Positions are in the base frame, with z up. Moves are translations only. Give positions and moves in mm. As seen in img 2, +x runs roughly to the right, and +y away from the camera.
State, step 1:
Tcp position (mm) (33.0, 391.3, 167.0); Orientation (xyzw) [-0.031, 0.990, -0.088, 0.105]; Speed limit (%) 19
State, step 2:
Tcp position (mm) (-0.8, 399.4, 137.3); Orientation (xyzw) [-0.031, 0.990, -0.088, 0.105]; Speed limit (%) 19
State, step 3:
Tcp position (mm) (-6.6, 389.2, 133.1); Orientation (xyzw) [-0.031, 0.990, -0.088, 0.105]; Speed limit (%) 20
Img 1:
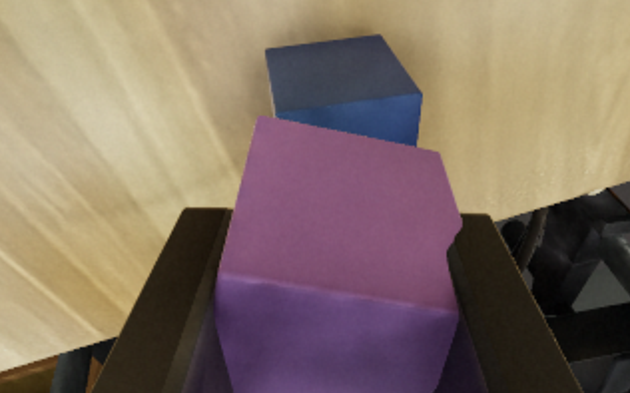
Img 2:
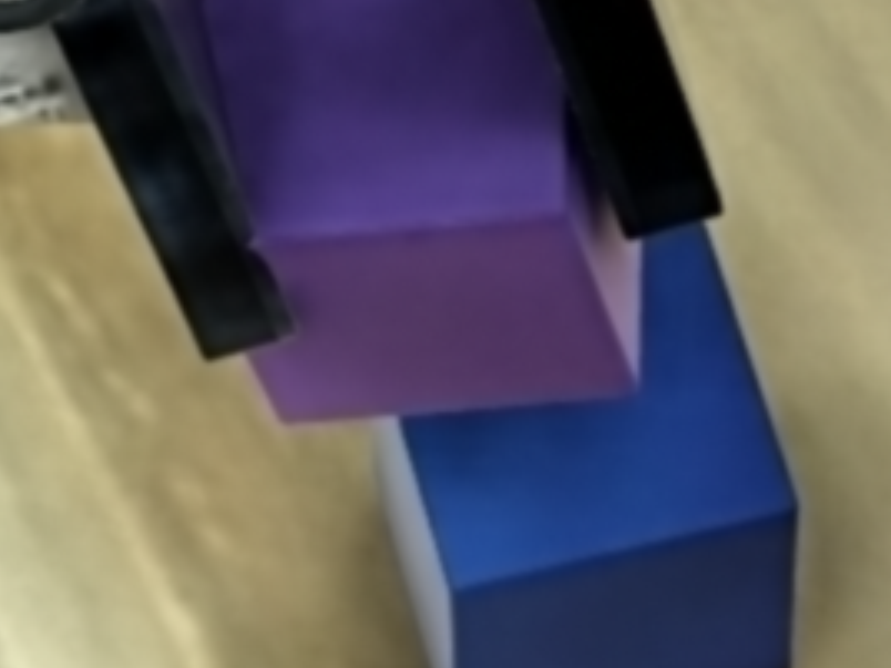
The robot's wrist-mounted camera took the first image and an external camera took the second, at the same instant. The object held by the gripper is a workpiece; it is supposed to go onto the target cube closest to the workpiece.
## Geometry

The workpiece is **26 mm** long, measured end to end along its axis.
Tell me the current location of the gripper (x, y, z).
(-6.6, 389.2, 133.1)
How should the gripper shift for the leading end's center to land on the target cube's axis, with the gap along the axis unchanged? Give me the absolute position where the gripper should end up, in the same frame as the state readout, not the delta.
(0.9, 384.6, 133.1)
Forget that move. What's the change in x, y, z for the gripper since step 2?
(-5.8, -10.2, -4.2)
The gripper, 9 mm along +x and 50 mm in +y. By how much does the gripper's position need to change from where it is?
(9.0, 50.0, 0.0)
